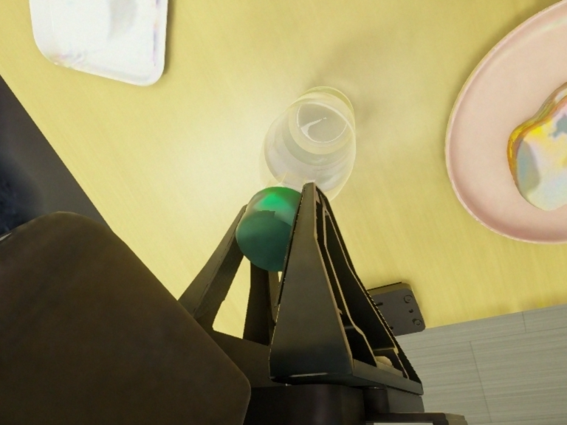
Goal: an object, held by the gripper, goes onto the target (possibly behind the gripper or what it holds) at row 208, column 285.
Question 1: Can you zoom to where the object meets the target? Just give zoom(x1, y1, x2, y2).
zoom(230, 170, 350, 290)
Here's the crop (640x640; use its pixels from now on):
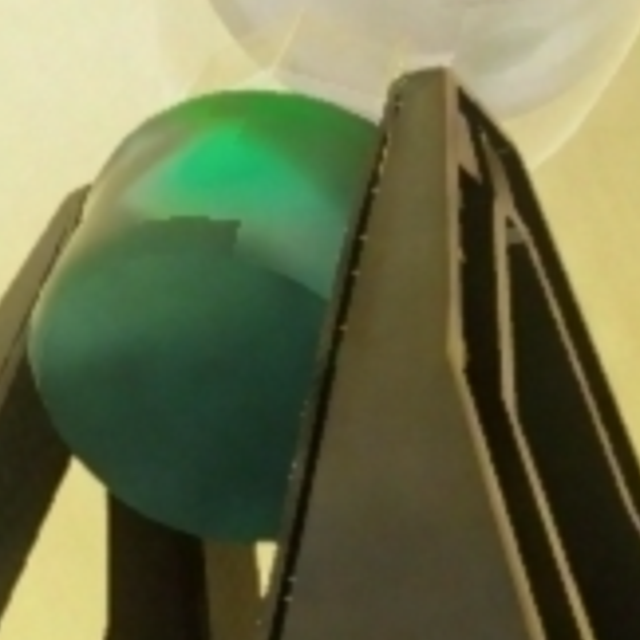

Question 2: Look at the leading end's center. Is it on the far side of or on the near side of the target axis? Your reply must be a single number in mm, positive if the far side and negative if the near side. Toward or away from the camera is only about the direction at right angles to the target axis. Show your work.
Leading end at [277, 261], target at [295, 208]
Gap along the axis ≈ 5.2 mm
Pushed straight on, it lands at [288, 233]
Its miss has a component of 25.3 px to the far side
Scale that way ≈ 10.64 px/mm
Offset = 25.3 / 10.64 = 2.4 mm
Answer: 2.4

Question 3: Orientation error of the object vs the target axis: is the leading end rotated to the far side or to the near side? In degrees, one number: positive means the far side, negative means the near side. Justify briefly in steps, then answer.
If it were straight, the object would be seen about 29° from end-on
It's seen about 37° from end-on
Its back end leans 37 - 29 = 8° to the far side, so its leading end points to the near side
Answer: -8
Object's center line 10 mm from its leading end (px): [248, 335]
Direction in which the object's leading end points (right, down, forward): [0.22, -0.55, 0.80]
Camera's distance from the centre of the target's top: 14.8 cm
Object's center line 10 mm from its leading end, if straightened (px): [253, 320]
